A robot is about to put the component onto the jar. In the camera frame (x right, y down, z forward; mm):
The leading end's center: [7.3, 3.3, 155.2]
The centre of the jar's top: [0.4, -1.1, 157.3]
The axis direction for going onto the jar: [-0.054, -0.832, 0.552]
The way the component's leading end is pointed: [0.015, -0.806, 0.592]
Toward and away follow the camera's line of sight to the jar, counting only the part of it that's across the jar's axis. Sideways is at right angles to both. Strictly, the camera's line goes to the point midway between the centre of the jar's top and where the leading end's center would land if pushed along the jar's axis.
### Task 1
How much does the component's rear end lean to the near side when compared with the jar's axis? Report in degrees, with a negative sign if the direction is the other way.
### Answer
+3
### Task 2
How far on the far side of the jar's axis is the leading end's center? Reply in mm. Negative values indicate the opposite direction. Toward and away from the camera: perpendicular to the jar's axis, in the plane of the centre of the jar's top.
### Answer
+1.1
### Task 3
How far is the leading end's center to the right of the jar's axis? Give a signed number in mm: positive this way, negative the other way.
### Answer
+6.6
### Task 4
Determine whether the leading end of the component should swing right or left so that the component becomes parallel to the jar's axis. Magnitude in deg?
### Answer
left, 4 degrees
